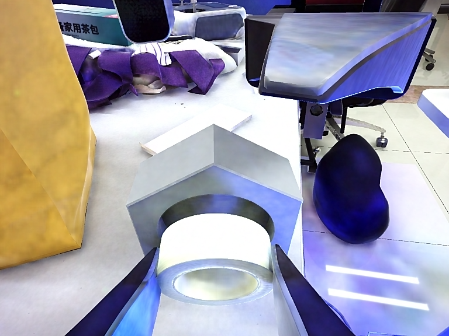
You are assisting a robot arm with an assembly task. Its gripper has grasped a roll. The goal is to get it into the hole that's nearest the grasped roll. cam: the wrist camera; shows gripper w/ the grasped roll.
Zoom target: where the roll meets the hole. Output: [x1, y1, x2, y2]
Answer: [80, 126, 290, 336]
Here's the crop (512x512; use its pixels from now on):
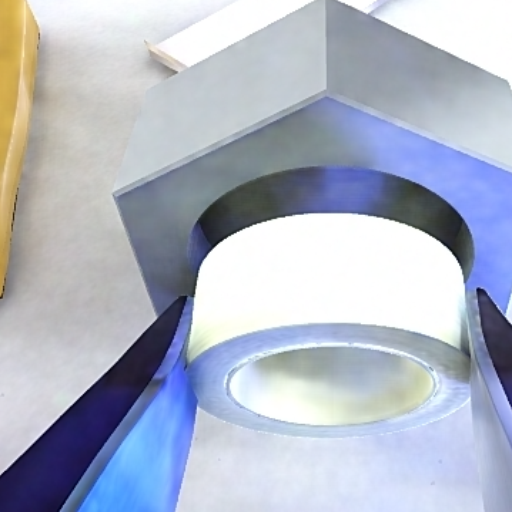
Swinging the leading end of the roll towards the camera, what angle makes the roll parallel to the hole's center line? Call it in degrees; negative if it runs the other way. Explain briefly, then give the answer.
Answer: If it were straight, the roll would be seen about 56° from end-on
It's seen about 61° from end-on
Its rear end leans 61 - 56 = 5° away from the camera, so its leading end points towards the camera
Answer: -5
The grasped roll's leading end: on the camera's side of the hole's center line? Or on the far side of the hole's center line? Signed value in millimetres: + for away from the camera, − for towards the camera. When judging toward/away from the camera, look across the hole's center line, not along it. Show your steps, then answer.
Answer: Leading end at (331, 287), hole at (332, 265)
Gap along the axis ≈ 4.2 mm
Pushed straight in, it lands at (331, 267)
Its miss has a component of 2.4 px away from the camera
Scale that way ≈ 3.37 px/mm
Offset = 2.4 / 3.37 = 0.7 mm
Answer: 0.7
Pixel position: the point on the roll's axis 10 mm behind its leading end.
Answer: (332, 342)
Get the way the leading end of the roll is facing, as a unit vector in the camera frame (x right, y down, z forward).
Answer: [-0.03, -0.70, 0.71]
